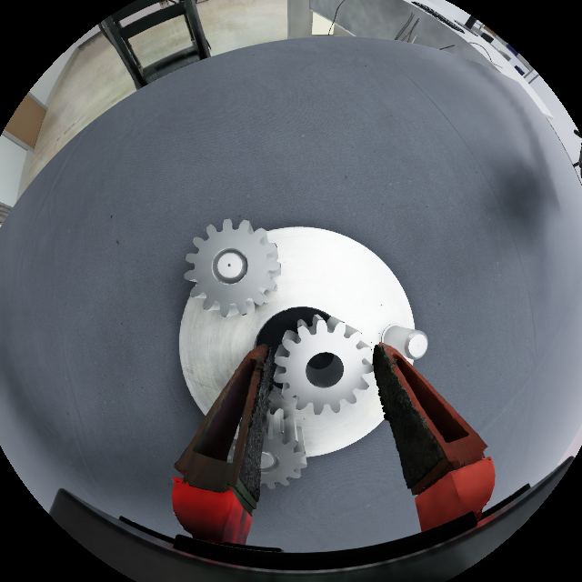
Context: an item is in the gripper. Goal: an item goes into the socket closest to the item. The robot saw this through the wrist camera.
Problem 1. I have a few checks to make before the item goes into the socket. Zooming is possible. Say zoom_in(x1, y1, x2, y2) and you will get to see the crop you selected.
zoom_in(240, 250, 450, 460)
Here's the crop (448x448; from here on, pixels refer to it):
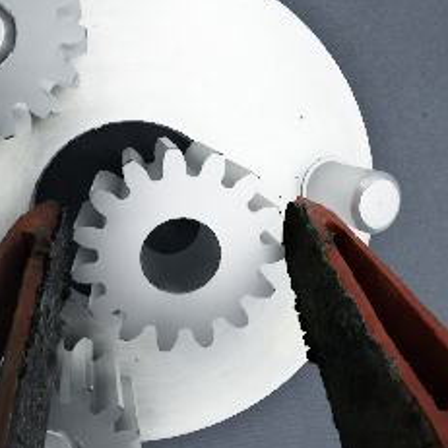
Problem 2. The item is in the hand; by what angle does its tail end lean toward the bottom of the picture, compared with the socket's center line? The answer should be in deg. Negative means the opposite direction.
1
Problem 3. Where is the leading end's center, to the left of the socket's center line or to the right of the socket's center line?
Right
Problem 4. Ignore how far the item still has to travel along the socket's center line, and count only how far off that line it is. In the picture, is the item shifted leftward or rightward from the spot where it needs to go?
It's shifted rightward.
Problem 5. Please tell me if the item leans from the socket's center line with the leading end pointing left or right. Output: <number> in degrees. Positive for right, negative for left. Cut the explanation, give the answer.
4
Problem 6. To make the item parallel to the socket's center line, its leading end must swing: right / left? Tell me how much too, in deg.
Left, 4 degrees
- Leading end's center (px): (168, 224)
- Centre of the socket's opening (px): (132, 223)
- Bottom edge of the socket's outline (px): (131, 316)
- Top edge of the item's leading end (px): (169, 136)
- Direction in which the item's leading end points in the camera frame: [0.03, 0.03, 1.00]
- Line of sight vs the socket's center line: 14 degrees
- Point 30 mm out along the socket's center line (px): (145, 259)
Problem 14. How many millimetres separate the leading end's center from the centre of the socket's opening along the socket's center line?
Can't tell exactly from nearly end-on: roughly 0 to 12 mm. A look from the side would settle it.
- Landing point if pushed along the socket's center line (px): (166, 220)
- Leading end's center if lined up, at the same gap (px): (133, 227)
